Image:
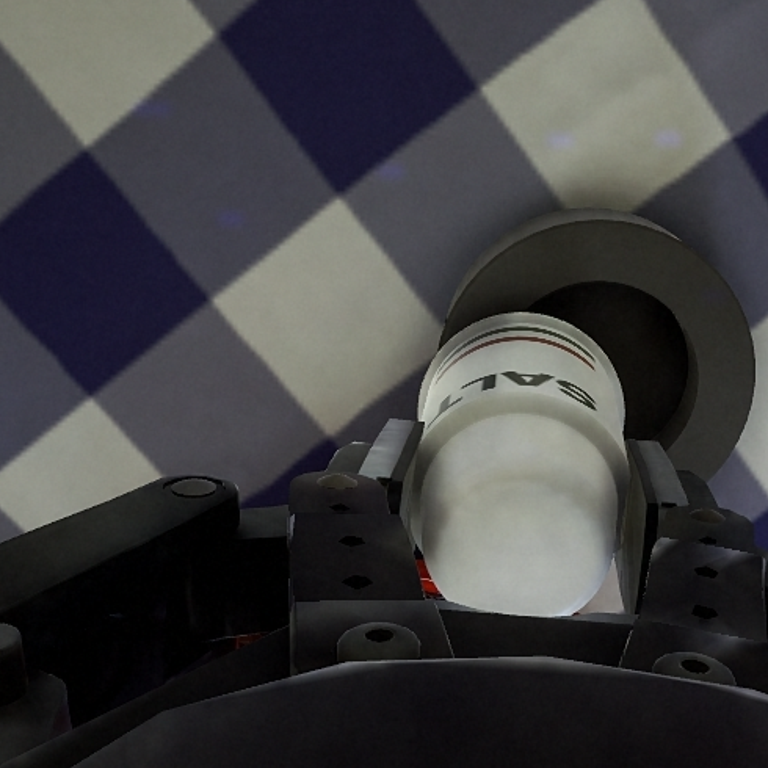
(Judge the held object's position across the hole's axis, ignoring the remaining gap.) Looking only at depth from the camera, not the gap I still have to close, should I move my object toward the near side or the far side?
Toward the near side.

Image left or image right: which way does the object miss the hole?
Image left
